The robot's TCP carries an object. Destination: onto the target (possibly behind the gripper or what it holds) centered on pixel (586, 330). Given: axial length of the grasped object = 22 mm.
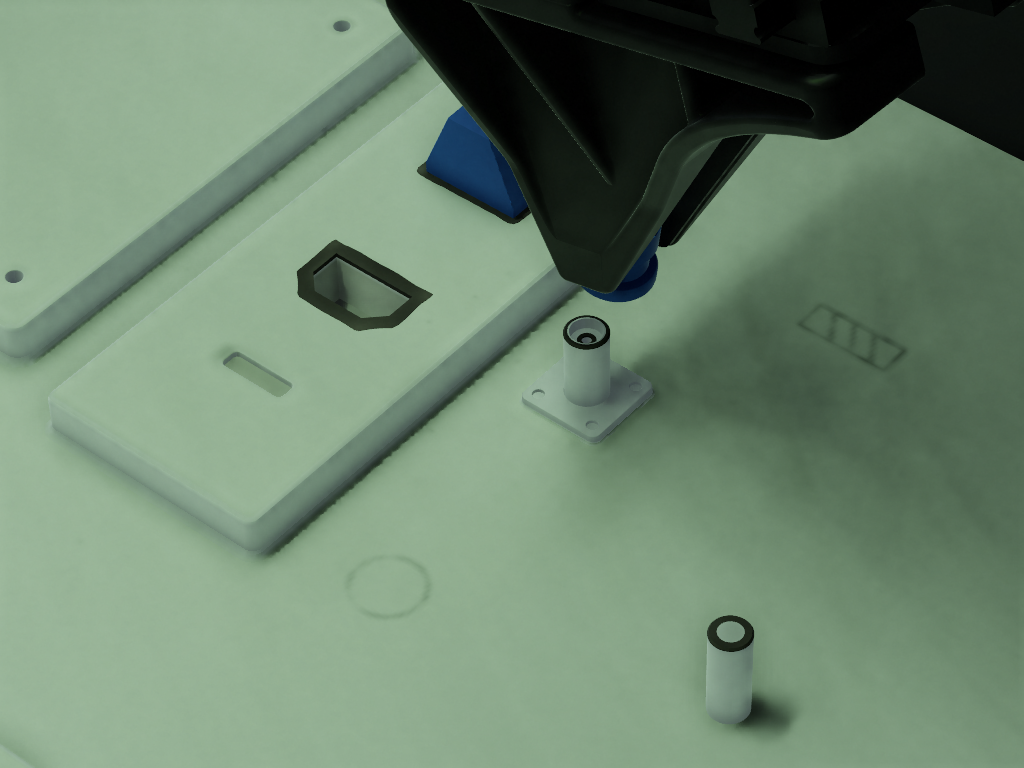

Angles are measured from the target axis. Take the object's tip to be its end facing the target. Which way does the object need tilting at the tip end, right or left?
Right
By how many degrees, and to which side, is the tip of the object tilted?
6° to the left
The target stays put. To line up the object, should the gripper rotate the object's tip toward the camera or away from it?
Rotate the tip 6° toward the camera.
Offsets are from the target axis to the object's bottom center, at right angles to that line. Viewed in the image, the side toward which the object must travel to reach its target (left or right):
Left
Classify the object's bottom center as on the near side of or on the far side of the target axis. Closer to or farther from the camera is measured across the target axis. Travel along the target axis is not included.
Far side
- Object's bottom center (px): (614, 271)
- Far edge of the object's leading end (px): (615, 240)
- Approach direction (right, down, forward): [0.02, 0.70, 0.71]
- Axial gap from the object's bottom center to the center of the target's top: 8.8 mm
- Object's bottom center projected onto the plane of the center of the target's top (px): (615, 307)
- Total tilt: 8 deg
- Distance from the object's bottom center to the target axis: 7.7 mm
